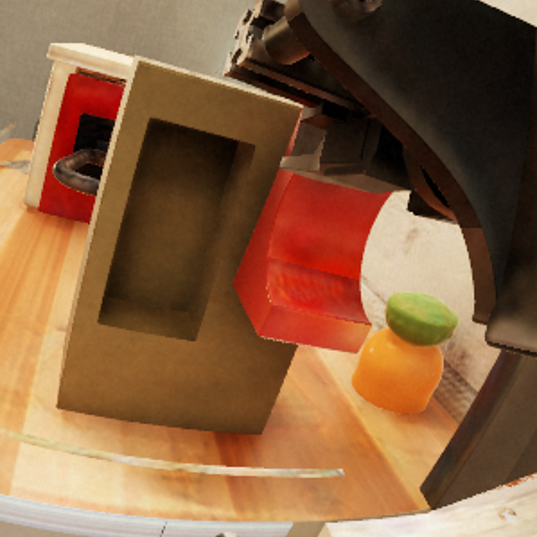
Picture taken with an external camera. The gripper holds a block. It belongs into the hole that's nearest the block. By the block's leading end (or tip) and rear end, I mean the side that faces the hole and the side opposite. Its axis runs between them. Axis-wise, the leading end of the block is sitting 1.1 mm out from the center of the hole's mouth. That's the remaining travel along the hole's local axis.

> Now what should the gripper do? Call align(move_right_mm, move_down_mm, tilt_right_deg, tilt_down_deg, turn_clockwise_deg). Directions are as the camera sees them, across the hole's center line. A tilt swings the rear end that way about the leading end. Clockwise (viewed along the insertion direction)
align(-40.1, 8.0, 0, 0, -4)

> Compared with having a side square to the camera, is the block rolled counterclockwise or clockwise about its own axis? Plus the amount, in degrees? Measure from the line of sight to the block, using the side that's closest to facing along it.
Counterclockwise, 20.6°

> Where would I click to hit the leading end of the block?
[315, 202]

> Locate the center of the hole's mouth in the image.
[173, 239]

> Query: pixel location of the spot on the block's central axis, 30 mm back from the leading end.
[360, 240]

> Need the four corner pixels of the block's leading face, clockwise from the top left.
[311, 83], [396, 118], [317, 304], [231, 284]

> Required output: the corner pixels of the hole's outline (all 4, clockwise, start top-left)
[149, 116], [256, 145], [195, 341], [96, 323]

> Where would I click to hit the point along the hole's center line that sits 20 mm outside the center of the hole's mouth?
[182, 269]

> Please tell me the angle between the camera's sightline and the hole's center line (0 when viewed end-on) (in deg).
22.3°

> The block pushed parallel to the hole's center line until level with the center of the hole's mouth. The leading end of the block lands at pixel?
[314, 201]

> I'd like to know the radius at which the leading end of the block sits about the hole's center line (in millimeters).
40.9 mm
